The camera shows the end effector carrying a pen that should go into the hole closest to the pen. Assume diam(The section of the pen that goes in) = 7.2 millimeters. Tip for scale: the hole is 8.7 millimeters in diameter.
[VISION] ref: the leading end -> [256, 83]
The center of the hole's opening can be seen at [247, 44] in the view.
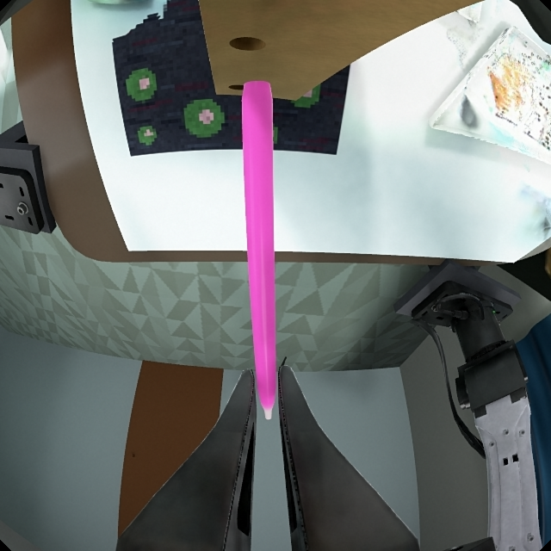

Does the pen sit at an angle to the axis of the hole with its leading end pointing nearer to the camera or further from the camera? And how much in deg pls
nearer, 1°

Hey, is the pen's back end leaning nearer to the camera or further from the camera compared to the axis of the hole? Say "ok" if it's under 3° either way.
ok

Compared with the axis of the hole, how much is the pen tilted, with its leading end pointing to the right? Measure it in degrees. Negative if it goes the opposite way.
-5

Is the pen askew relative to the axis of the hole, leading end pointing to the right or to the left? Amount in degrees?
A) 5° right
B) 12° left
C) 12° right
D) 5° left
D

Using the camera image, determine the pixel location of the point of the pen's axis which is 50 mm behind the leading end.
[261, 274]

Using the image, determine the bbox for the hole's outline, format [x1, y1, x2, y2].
[229, 37, 266, 50]

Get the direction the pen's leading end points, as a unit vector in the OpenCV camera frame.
[-0.01, -0.89, -0.46]

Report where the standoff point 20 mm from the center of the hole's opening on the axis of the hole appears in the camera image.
[240, 118]

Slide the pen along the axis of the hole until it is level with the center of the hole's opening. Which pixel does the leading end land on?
[260, 44]

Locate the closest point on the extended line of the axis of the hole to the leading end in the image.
[243, 83]

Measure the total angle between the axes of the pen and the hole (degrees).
5°
